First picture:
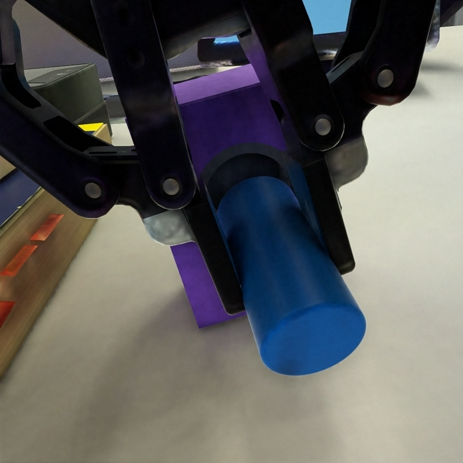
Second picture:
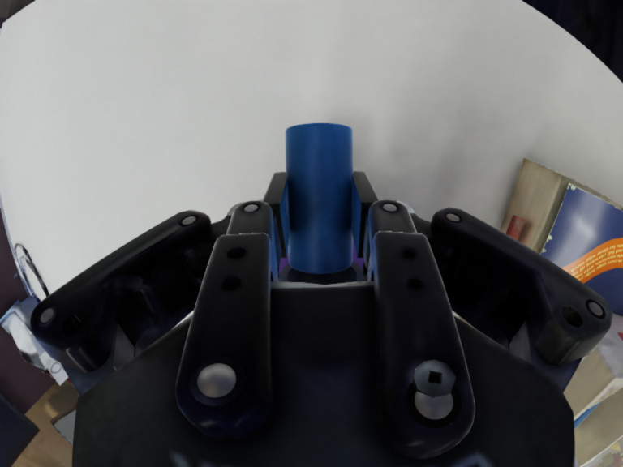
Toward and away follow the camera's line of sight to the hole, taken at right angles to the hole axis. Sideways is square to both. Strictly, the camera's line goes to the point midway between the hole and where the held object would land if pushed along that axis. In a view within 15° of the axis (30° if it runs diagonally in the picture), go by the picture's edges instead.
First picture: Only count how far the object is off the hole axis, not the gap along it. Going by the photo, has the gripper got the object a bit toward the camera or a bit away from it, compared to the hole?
A bit away from the camera, 5 mm.

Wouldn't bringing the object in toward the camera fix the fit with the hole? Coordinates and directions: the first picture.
Yes

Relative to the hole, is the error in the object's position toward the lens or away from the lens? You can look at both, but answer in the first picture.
Away from the lens

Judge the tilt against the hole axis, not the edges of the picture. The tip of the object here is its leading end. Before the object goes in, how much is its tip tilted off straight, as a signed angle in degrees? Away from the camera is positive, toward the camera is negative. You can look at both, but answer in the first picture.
-10.9°

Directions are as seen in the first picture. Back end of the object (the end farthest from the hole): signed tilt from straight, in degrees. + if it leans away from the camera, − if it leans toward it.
10.9°

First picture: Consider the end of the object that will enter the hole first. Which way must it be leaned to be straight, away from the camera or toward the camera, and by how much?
Away from the camera, 10.9°
